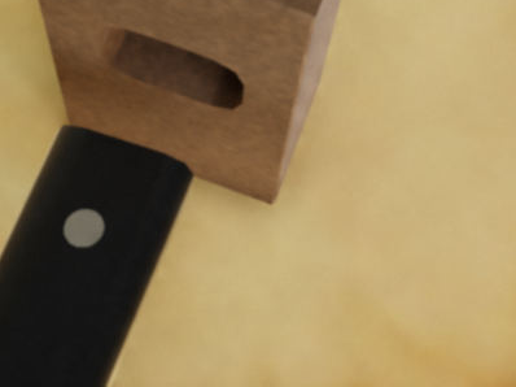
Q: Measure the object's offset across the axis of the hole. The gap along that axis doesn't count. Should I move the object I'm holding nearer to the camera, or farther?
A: I should move it nearer.
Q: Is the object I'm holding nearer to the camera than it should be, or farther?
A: It's farther than it should be.
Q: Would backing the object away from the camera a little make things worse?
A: Yes
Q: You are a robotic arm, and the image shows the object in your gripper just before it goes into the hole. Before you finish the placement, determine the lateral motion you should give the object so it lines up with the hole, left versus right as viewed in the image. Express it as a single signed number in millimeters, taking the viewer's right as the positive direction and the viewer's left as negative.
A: +1 mm
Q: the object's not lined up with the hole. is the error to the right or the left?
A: to the left
